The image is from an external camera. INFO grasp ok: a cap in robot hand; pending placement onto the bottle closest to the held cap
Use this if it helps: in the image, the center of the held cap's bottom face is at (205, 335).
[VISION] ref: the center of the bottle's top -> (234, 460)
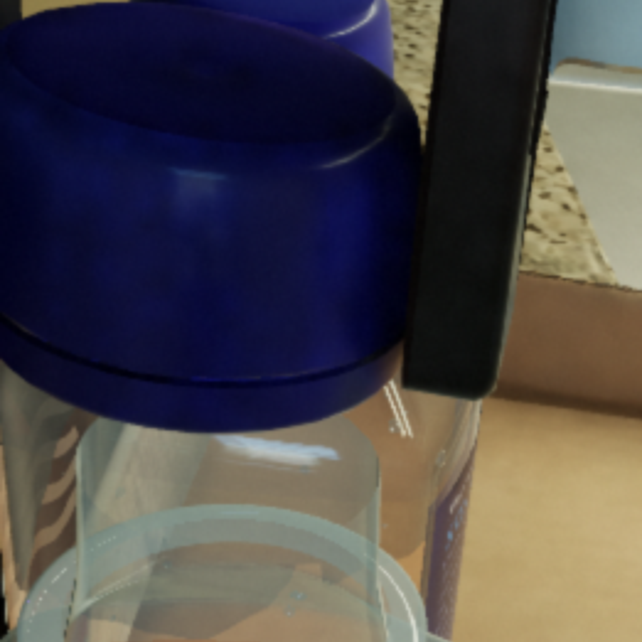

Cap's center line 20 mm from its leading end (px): (209, 96)
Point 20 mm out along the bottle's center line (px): (236, 249)
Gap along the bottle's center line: 10 mm
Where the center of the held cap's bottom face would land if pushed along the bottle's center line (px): (205, 432)

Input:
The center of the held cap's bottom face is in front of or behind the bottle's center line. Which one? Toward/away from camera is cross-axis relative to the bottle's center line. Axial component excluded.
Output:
Behind

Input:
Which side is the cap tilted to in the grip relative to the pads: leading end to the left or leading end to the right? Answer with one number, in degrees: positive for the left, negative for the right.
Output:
0

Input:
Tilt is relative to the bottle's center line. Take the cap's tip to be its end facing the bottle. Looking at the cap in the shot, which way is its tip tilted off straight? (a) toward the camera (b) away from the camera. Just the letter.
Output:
a

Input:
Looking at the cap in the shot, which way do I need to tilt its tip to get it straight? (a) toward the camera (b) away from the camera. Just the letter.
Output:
b
